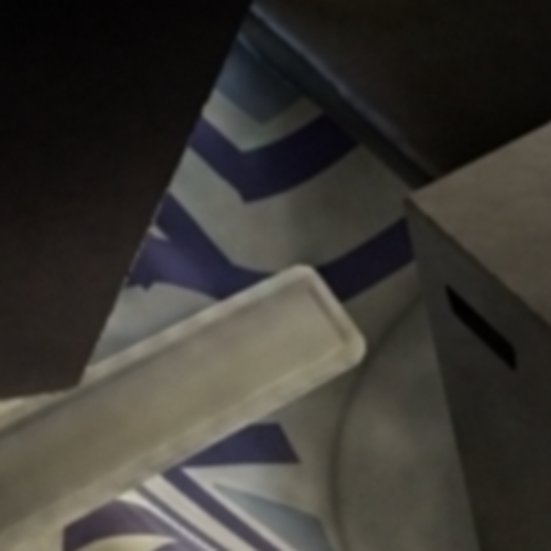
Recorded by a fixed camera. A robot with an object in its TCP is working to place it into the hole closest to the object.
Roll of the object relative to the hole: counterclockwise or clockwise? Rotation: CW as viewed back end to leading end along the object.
clockwise

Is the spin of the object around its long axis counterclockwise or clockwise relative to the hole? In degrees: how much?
clockwise, 23°

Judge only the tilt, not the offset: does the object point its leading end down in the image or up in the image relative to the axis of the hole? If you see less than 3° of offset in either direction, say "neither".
neither
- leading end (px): (339, 309)
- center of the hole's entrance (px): (481, 328)
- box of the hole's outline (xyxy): [445, 286, 516, 370]
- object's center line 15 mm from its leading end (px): (186, 392)
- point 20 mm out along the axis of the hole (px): (283, 434)
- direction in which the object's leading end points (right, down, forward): [0.85, -0.48, 0.20]
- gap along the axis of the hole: 11 mm
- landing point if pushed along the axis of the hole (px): (447, 253)
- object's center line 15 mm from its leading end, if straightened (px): (185, 390)
